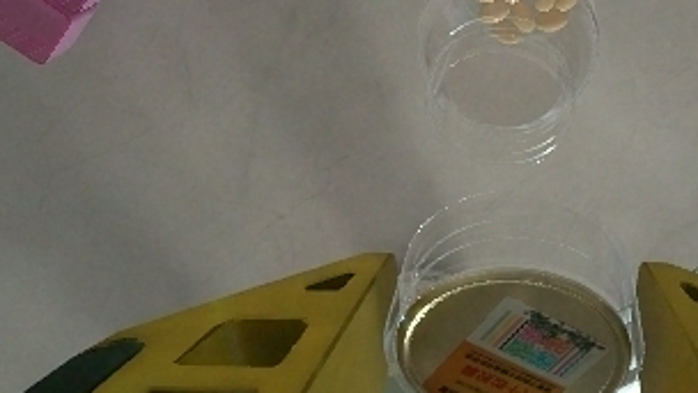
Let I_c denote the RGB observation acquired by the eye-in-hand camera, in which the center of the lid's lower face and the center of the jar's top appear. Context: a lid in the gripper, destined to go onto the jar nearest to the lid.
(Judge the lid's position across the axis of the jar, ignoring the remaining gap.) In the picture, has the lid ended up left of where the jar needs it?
No
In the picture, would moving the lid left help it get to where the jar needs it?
Yes
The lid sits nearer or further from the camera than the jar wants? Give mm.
Further, 9.1 mm.
